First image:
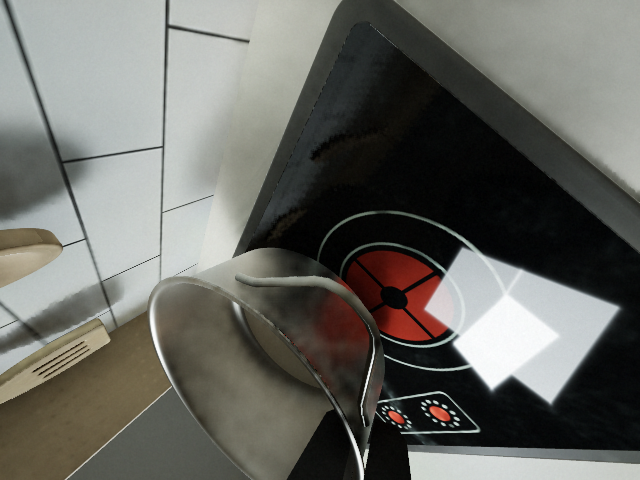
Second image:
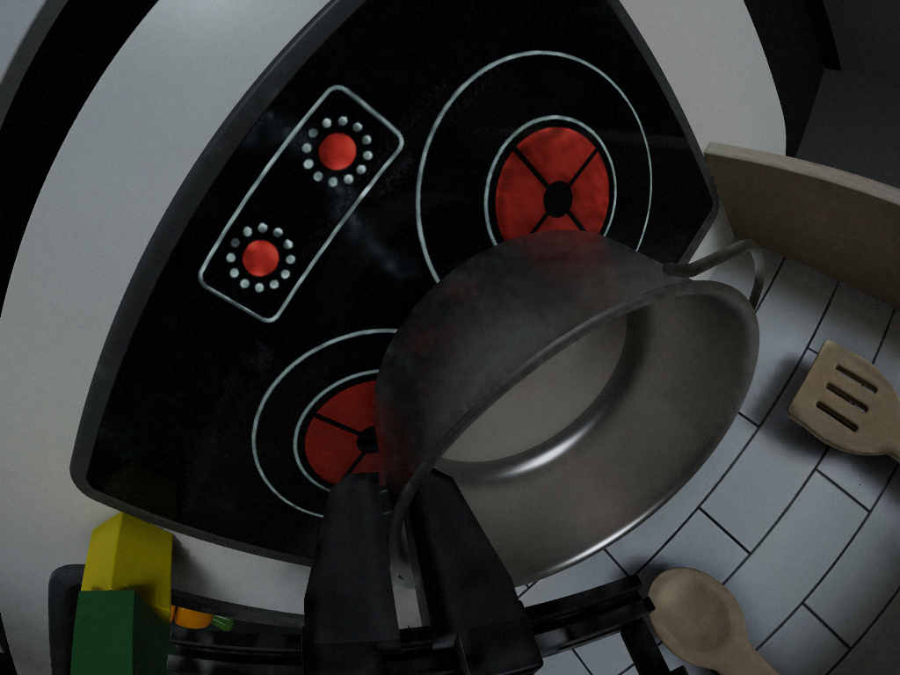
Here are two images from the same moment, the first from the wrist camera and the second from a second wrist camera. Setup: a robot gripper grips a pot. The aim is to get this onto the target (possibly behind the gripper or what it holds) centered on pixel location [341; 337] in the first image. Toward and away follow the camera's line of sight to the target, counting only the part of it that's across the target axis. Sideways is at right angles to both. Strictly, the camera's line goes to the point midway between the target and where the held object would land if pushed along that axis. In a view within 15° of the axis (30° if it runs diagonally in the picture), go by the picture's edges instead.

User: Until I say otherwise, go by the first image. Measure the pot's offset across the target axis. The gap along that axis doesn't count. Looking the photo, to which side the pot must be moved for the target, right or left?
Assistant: Right

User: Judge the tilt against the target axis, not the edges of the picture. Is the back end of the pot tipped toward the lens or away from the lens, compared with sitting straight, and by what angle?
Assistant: Toward the lens, 8°

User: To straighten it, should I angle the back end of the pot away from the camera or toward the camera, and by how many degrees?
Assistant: Away from the camera, 8 degrees

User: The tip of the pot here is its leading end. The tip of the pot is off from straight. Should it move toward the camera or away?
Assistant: toward

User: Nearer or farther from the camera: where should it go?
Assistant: farther

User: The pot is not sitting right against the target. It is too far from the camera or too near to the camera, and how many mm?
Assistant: Too near to the camera, by 5.6 mm.

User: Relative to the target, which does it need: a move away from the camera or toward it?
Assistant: away
